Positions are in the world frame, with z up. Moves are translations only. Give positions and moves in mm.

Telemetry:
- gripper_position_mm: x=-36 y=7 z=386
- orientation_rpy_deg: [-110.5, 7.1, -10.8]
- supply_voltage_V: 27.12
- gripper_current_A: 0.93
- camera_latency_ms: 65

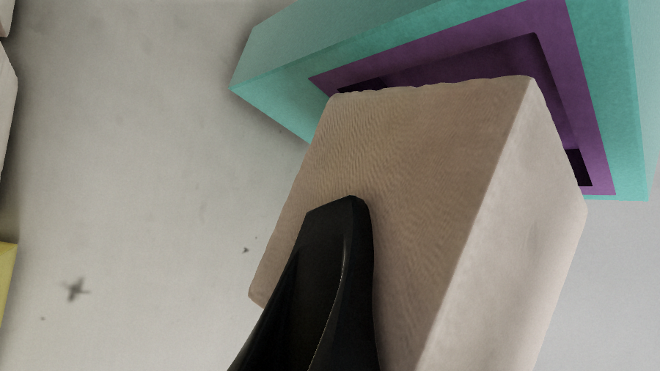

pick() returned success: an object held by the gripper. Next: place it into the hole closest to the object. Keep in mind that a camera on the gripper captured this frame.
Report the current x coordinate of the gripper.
-36

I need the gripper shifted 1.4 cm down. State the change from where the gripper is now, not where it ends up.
x=0 y=0 z=-14
